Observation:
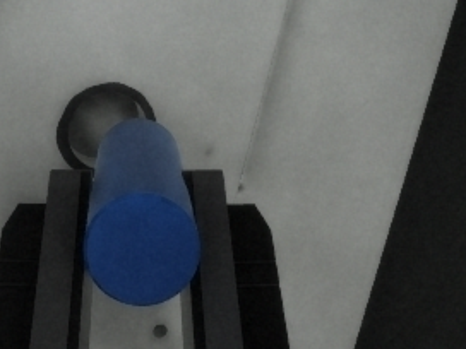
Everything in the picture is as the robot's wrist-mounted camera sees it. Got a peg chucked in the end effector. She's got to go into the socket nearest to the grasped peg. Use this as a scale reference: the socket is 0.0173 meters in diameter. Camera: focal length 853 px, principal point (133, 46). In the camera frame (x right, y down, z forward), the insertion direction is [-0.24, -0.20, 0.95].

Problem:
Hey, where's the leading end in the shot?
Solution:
(138, 157)

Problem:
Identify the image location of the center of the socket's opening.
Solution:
(108, 131)

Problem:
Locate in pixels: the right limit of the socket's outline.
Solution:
(147, 128)

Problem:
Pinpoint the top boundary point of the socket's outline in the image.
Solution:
(107, 91)

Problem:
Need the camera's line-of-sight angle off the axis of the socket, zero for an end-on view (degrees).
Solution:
21°

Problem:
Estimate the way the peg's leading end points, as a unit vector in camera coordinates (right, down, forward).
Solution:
[0.00, -0.12, 0.99]

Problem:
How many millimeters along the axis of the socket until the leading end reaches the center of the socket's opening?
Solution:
18.9 mm

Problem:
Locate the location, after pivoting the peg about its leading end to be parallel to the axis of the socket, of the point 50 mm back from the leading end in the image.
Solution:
(225, 275)

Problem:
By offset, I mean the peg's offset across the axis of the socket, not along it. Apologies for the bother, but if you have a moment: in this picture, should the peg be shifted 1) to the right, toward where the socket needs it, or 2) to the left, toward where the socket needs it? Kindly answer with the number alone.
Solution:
2

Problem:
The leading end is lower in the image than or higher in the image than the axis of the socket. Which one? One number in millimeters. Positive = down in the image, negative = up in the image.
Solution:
-0.3

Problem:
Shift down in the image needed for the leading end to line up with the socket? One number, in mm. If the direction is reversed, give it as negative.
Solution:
0.3

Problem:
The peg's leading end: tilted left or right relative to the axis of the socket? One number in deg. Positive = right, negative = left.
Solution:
14

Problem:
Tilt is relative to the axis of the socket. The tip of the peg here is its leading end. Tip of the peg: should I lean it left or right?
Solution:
Left.

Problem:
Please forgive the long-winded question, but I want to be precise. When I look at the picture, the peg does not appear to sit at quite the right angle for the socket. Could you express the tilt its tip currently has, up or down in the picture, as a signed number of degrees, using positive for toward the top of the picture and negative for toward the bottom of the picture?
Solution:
-5°

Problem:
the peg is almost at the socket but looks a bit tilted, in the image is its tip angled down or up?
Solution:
its tip is angled down.
